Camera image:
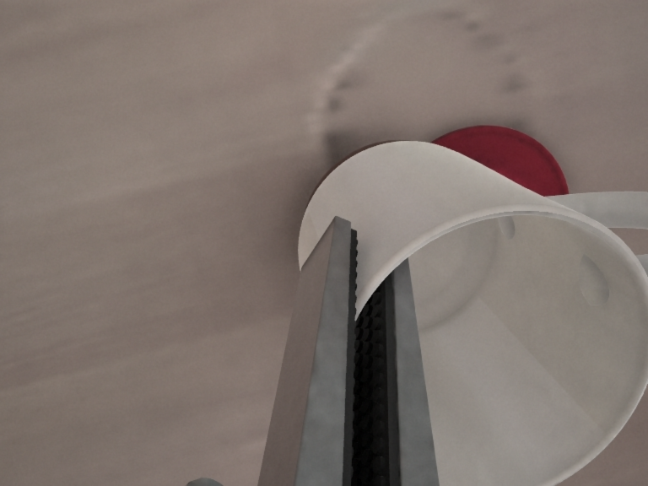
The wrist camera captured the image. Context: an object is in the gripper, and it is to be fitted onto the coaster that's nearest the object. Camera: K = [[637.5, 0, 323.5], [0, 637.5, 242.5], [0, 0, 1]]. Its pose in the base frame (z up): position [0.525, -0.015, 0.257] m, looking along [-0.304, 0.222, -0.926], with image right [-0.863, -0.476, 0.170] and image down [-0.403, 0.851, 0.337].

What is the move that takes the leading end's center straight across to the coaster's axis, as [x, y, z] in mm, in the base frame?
[-39.8, -16.8, 0.0]
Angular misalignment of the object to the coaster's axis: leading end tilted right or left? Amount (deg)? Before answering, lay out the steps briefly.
Leading end at (391, 230)
50 mm back along its center line: (430, 277)
If it were straight, that would be at (431, 277)
The difference has a component of 1.5 px left
At about 2.84 px/mm, that's 1.5 / 2.84 = 0.5 mm
Its back end leans asin(0.5 / 50) = 1° that way, so its leading end points right
Answer: 1° right
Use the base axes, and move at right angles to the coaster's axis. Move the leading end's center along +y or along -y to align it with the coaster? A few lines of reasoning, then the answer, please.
Move right ≈ 42.9 mm, along [-0.88, -0.48, 0.00]
Move toward the bottom of the picture ≈ 4.5 mm, along [-0.48, 0.88, 0.00]
y: 42.9 × -0.48 + 4.5 × 0.88 = -16.6 mm
Answer: -y
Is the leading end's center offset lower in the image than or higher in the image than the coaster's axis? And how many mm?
4.5 mm higher
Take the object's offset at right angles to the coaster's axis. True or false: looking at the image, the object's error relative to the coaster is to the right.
False
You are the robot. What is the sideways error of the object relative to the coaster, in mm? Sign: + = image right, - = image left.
-42.9 mm
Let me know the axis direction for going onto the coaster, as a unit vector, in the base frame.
[0.00, 0.00, -1.00]
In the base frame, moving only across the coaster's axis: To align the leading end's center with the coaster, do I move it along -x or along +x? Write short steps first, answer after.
Move right ≈ 42.9 mm, along [-0.88, -0.48, 0.00]
Move toward the bottom of the picture ≈ 4.5 mm, along [-0.48, 0.88, 0.00]
x: 42.9 × -0.88 + 4.5 × -0.48 = -39.9 mm
Answer: -x
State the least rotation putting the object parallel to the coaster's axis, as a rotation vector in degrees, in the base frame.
[0, -1, 0]
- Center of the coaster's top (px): (477, 226)
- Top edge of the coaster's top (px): (486, 125)
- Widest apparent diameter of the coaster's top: 202 px
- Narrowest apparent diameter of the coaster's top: 175 px
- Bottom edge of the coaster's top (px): (470, 316)
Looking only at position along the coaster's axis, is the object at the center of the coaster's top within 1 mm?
No
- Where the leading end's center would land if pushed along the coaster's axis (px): (384, 221)
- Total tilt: 1°
